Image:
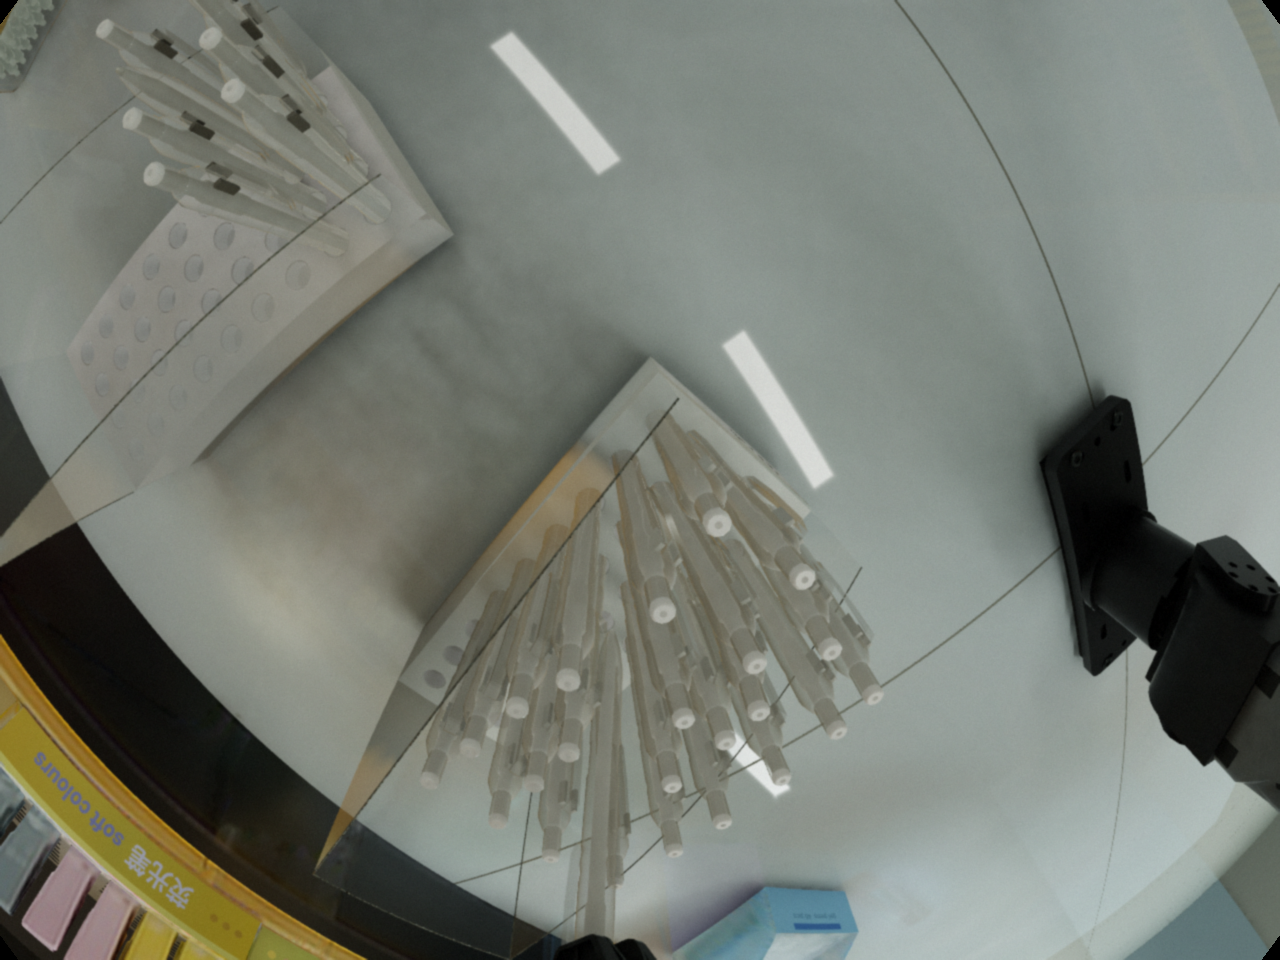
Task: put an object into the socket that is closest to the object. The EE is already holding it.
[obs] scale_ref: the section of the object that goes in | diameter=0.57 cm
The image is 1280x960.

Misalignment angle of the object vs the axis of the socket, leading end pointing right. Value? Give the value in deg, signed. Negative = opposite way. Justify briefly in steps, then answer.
Leading end at (611, 629)
50 mm back along its center line: (604, 743)
If it were straight, that would be at (612, 726)
The difference has a component of 7.9 px left
At about 3.47 px/mm, that's 7.9 / 3.47 = 2.3 mm
Its tail end leans asin(2.3 / 50) = 3° that way, so its leading end points right
Answer: +3
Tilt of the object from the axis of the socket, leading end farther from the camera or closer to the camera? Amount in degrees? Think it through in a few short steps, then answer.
If it were straight, the object would be seen about 35° from end-on
It's seen about 44° from end-on
Its tail end leans 44 - 35 = 9° farther from the camera, so its leading end points closer to the camera
Answer: Closer, 9°
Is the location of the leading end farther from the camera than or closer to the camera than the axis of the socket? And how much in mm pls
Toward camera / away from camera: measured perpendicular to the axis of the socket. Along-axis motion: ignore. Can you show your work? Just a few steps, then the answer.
Leading end at (611, 629), socket at (601, 622)
Gap along the axis ≈ 11.0 mm
Pushed straight in, it lands at (611, 612)
Its miss has a component of 9.6 px closer to the camera
Scale that way ≈ 2.18 px/mm
Offset = 9.6 / 2.18 = 4.4 mm
Answer: Closer, 4.4 mm
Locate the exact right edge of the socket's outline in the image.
(613, 622)
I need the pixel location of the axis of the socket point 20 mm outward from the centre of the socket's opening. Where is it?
(600, 653)
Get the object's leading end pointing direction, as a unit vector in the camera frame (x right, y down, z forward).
[0.01, -0.47, 0.88]
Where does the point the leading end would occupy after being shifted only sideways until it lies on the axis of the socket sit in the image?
(600, 638)
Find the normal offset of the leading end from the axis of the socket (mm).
6.0 mm
